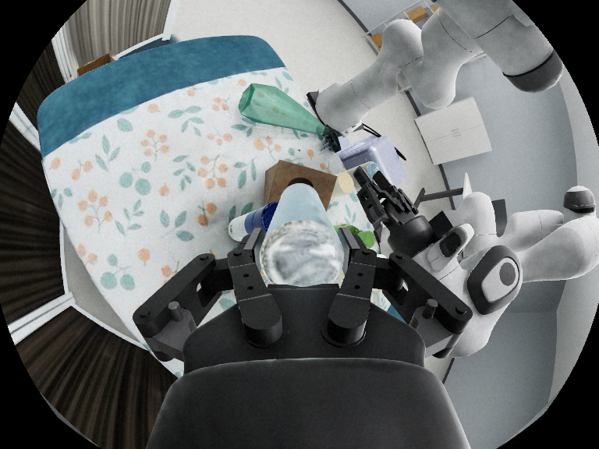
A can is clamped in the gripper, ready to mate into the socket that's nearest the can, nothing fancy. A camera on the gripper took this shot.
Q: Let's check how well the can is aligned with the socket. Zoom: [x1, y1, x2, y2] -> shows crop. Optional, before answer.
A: [240, 140, 380, 280]
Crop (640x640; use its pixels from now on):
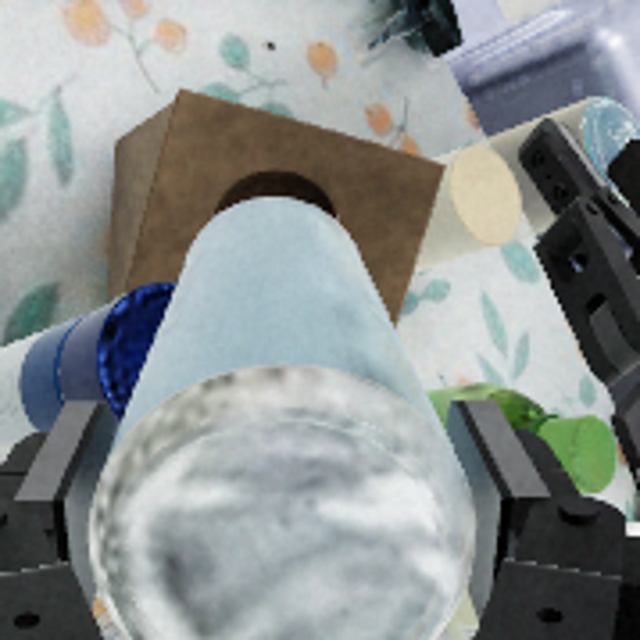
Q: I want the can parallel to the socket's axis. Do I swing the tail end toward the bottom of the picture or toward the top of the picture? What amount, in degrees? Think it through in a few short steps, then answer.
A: Leading end at (273, 286)
50 mm back along its center line: (275, 341)
If it were straight, that would be at (273, 323)
The difference has a component of 18.6 px toward the bottom of the picture
At about 4.26 px/mm, that's 18.6 / 4.26 = 4.4 mm
Its tail end leans asin(4.4 / 50) = 5° that way, so its leading end points toward the top of the picture
Answer: 5 degrees up
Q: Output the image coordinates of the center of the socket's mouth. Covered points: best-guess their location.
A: (274, 235)
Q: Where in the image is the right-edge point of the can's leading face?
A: (364, 286)
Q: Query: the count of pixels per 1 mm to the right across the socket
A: 2.5
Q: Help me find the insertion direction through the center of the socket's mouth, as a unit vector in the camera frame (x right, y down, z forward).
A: [0.00, -0.27, 0.96]
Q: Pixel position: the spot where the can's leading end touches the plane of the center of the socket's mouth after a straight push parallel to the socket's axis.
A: (273, 234)
